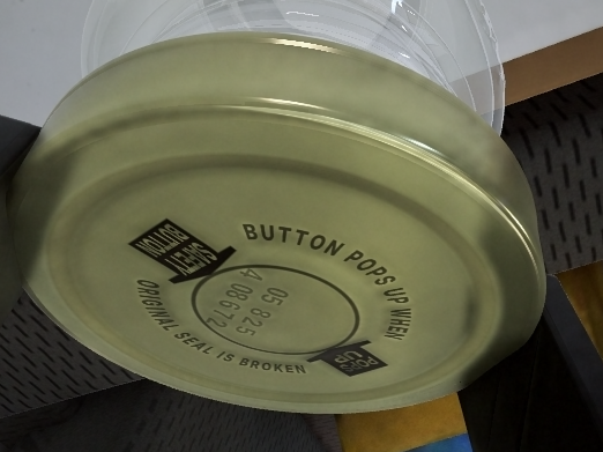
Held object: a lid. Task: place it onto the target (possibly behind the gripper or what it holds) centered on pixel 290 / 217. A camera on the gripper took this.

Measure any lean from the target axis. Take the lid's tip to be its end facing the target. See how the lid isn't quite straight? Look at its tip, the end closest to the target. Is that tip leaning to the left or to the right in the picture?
Right
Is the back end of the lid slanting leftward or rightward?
It slants leftward.
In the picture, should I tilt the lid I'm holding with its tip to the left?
Yes
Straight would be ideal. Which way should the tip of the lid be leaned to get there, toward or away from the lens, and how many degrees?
Away from the lens, 16°
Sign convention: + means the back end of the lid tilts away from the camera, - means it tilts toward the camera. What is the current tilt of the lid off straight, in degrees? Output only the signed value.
+16
